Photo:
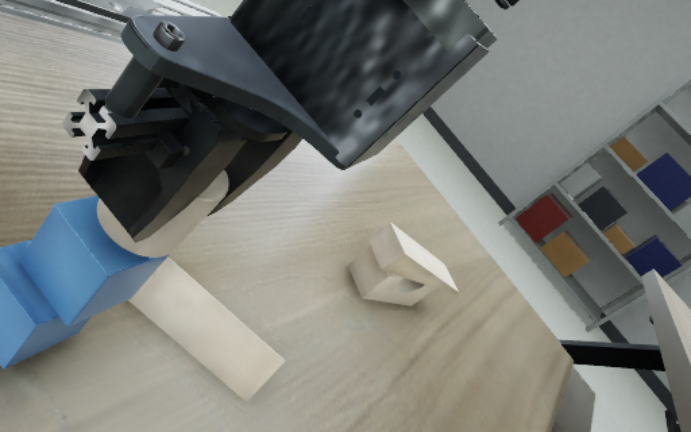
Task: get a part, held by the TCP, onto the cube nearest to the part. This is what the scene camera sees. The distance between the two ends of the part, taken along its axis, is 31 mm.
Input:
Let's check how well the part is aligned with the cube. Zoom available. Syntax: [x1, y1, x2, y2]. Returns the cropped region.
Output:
[0, 100, 250, 350]
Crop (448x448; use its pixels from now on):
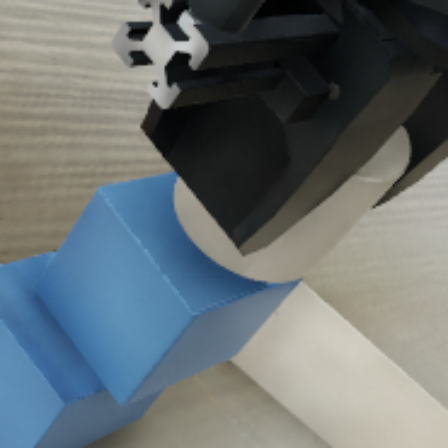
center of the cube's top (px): (211, 231)
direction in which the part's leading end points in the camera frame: [-0.68, 0.60, 0.43]
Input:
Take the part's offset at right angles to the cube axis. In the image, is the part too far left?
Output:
No
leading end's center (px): (251, 220)
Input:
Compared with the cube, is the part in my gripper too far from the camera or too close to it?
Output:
It's too far from the camera.
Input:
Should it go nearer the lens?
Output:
Yes
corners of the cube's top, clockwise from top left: (94, 184), (224, 159), (312, 271), (194, 316)
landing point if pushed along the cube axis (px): (245, 228)
